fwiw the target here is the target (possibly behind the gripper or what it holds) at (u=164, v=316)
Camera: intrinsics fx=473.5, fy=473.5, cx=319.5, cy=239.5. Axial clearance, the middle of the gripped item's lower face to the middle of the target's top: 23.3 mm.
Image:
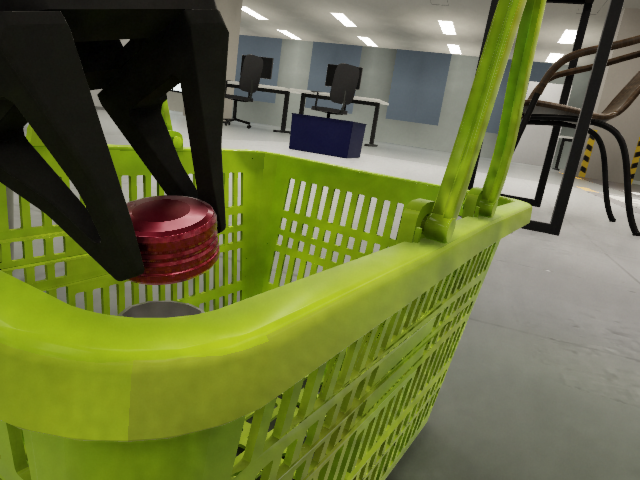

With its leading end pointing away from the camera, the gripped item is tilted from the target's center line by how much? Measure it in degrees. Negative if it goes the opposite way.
12
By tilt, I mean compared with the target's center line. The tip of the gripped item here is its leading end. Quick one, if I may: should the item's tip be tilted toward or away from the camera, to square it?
Toward
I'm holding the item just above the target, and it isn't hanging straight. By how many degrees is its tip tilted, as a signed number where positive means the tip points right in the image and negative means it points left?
10°
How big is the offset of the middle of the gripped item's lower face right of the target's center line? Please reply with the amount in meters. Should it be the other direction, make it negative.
-0.0002
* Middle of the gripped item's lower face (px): [167, 258]
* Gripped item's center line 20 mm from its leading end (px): [161, 210]
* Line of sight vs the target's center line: 66°
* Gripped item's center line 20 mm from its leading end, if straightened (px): [171, 207]
